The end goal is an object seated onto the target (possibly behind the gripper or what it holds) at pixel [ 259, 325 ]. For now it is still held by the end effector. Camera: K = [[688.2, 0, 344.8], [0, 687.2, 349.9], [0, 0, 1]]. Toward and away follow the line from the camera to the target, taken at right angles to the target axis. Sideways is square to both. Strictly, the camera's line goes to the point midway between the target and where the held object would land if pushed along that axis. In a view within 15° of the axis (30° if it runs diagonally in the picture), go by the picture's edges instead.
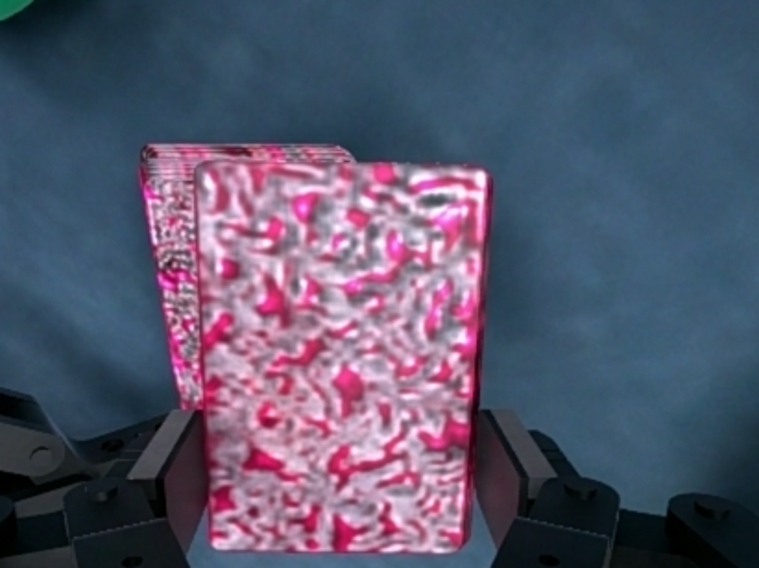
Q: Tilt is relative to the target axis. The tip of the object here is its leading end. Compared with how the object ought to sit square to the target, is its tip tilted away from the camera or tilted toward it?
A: Away from the camera
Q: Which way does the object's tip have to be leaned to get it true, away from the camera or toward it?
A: Toward
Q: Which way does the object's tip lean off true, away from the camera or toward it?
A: Away
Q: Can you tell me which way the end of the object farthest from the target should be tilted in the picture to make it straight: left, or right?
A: Left
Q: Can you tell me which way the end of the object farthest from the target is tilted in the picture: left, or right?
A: Right
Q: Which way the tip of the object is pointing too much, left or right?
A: It points too much to the left.
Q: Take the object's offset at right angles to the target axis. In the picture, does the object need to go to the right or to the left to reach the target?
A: It needs to go to the left.
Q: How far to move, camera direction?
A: 25.4 mm away from the camera.
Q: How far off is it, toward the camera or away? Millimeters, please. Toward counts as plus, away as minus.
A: +25.4 mm
